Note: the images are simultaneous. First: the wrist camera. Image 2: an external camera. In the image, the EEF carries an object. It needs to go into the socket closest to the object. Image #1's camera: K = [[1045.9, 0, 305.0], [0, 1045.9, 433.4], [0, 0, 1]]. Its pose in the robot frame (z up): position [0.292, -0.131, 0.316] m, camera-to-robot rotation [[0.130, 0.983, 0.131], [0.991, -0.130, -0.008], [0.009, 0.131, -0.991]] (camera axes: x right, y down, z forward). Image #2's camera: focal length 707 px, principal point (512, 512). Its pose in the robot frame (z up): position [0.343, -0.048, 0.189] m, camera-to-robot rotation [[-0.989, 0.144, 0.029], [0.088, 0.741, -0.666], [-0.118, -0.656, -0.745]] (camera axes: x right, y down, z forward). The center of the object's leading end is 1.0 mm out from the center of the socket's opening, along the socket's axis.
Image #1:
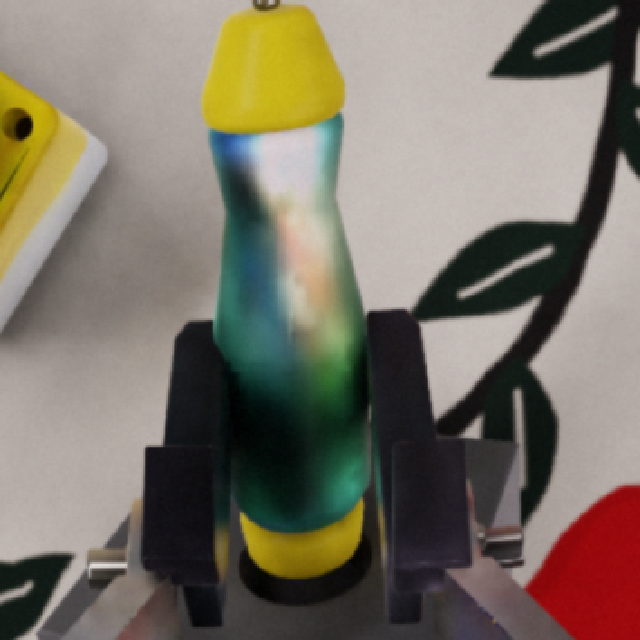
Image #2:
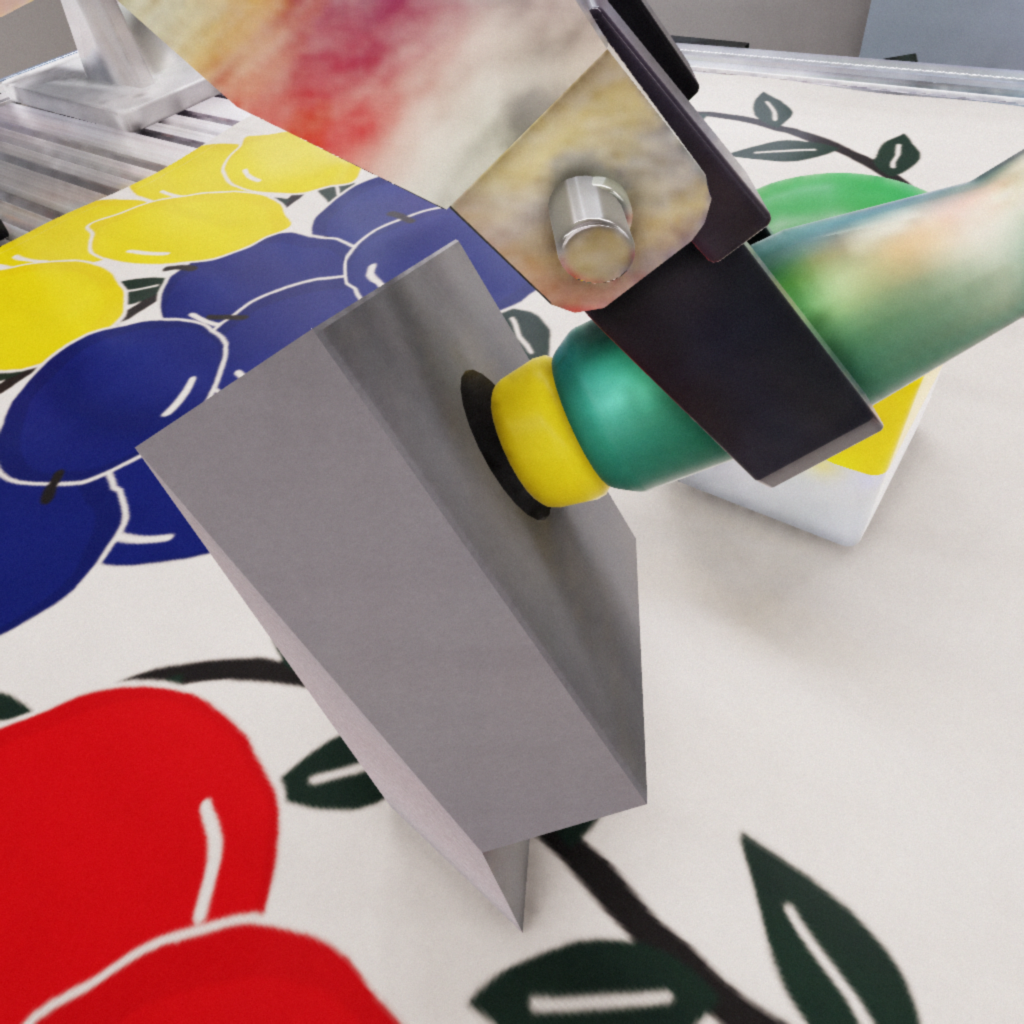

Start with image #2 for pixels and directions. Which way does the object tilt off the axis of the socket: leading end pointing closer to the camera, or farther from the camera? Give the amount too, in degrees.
Closer, 1°

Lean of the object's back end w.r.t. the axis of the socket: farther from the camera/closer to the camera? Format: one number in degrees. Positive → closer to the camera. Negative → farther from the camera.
-1

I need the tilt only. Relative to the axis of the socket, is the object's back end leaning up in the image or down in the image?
Down

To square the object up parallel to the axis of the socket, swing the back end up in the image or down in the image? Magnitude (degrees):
Up, 3°

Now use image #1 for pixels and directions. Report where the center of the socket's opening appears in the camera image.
(305, 558)

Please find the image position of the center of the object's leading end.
(305, 548)

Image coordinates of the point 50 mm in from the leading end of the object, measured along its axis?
(275, 326)

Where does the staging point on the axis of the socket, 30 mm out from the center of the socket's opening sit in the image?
(287, 435)

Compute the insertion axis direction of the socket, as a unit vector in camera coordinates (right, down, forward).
[0.11, 0.83, 0.54]

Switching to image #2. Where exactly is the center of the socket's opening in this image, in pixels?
(508, 444)

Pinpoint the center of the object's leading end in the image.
(519, 448)

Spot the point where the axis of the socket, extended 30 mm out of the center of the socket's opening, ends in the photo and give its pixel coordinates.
(672, 358)

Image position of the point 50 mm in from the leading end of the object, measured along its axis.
(815, 313)

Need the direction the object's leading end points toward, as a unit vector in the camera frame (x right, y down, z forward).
[-0.87, 0.37, 0.32]

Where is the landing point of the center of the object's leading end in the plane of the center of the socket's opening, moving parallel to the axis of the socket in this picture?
(514, 451)

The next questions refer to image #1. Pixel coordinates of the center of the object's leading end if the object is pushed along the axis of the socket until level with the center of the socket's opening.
(305, 552)
